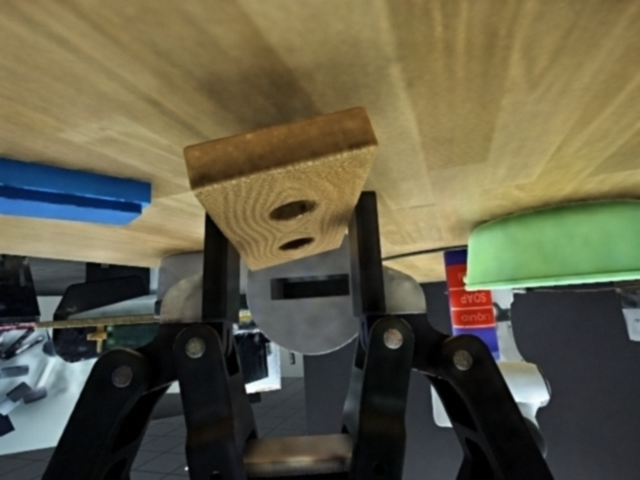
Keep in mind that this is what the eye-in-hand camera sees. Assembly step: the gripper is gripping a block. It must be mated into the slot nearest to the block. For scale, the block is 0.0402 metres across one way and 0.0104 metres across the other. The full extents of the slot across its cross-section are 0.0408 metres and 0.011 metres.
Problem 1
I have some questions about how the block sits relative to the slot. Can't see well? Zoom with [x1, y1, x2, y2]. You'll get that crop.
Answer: [150, 80, 380, 310]
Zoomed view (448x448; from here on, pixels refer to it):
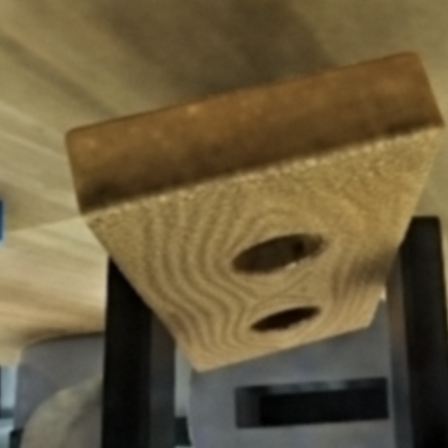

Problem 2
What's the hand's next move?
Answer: Swing the block's back end 6.2° left and 5.4° down in the image, pivoting on its leading end. Turn it 12.6° clockwise, as seen from its back end. Shift the block 4.6 mm right and 15.4 mm down in the image. Then slide it straight in.

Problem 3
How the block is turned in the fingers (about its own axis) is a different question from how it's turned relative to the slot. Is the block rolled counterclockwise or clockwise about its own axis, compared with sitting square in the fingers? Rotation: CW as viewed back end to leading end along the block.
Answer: Counterclockwise
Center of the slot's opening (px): [311, 403]
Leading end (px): [279, 328]
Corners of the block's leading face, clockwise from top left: [186, 330], [357, 284], [370, 326], [197, 373]
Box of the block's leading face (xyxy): [186, 284, 370, 373]
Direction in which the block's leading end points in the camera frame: [-0.04, 0.26, 0.96]
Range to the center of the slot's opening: 19.0 cm
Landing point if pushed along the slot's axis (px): [294, 344]
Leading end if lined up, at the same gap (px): [299, 397]
